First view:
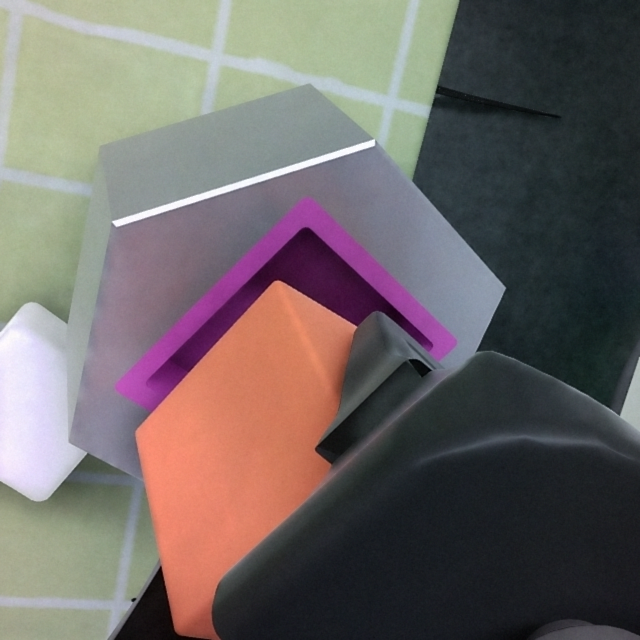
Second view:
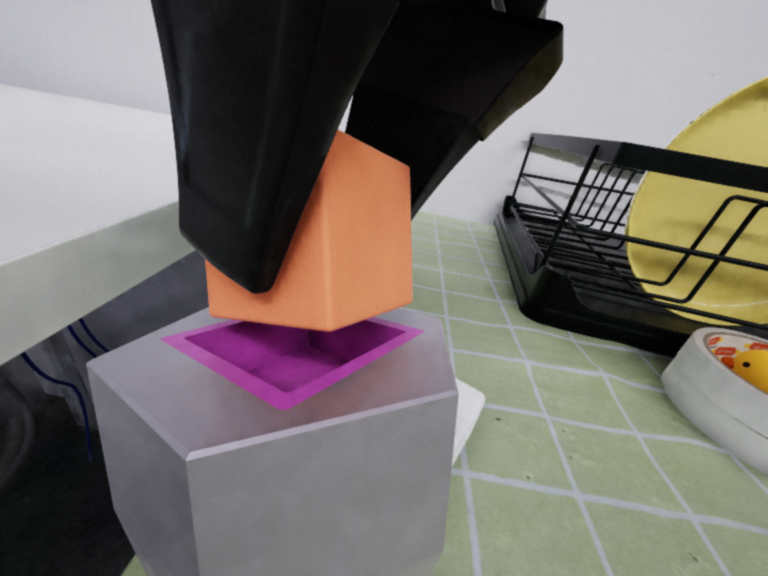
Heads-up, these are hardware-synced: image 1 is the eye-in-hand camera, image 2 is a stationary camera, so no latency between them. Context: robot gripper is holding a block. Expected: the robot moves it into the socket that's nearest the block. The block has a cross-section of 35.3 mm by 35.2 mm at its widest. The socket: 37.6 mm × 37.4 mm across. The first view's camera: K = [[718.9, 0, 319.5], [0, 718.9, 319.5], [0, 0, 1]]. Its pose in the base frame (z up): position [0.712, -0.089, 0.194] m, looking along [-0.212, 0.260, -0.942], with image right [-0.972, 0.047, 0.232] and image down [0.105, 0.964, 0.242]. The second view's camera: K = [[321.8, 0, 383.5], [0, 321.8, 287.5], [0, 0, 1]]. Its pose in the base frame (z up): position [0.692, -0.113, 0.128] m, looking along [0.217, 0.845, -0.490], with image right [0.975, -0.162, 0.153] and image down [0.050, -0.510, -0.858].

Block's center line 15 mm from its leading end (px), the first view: (309, 461)
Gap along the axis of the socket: 5.5 mm
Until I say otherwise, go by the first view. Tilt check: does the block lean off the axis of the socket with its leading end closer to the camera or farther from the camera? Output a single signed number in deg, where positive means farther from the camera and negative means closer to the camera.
-7.7
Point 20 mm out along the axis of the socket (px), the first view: (333, 437)
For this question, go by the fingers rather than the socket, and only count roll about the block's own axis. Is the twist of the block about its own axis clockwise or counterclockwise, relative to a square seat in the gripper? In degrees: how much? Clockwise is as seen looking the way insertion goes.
Counterclockwise, 0.3°
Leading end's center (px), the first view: (281, 393)
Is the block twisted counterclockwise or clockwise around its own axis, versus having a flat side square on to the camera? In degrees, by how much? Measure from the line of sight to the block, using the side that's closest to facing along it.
Counterclockwise, 31.7°
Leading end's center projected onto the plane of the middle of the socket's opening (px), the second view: (319, 331)
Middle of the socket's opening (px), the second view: (301, 334)
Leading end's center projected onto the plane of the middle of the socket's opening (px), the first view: (273, 375)
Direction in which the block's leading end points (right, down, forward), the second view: [0.02, 0.99, 0.11]
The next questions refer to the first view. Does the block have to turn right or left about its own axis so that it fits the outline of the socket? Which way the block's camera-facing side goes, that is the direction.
Right
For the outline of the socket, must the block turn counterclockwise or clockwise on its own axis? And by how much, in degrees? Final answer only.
Clockwise, 6.1°
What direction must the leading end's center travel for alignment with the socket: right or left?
Right
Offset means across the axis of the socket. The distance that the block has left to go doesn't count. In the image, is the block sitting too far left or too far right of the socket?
Left
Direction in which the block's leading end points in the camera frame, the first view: [-0.32, -0.61, 0.72]
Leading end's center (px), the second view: (319, 310)
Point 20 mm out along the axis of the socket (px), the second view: (299, 252)
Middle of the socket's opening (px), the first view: (297, 363)
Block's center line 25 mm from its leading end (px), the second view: (314, 207)
